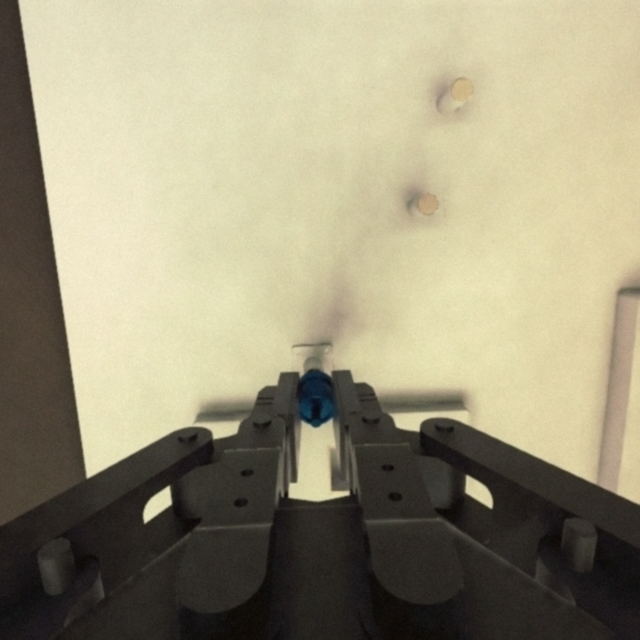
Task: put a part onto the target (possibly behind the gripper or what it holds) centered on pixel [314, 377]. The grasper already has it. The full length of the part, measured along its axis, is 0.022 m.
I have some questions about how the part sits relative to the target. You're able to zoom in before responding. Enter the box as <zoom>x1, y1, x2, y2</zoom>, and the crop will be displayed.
<zoom>270, 340, 370, 440</zoom>
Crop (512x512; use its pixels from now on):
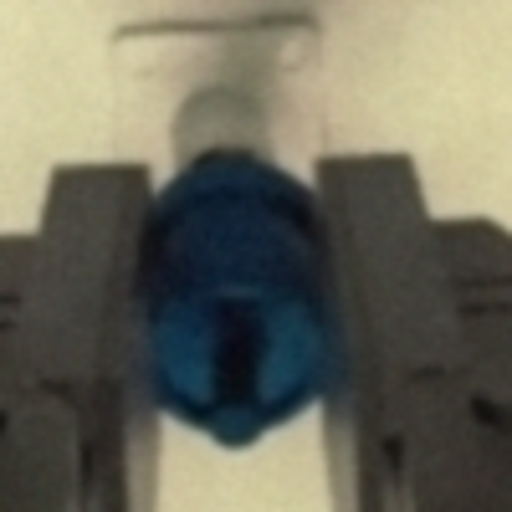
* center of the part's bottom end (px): [235, 232]
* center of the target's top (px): [229, 194]
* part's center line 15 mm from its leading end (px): [238, 362]
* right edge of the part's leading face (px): [330, 225]
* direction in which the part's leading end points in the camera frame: [-0.02, -0.46, 0.89]
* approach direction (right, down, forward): [-0.04, -0.19, 0.98]
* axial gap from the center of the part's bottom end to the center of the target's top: 3.1 mm
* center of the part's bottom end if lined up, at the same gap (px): [230, 207]
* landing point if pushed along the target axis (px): [234, 218]
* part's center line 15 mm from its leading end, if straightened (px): [243, 307]
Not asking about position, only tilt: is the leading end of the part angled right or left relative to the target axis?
right
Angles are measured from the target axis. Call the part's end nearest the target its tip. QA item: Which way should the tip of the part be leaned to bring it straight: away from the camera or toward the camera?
The tip should be leaned 16° away from the camera.
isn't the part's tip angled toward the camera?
yes
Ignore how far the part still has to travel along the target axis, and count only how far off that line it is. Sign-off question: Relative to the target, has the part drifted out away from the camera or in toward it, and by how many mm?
Out away from the camera, 2.0 mm
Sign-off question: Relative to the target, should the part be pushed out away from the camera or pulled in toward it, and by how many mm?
In toward the camera, 2.0 mm
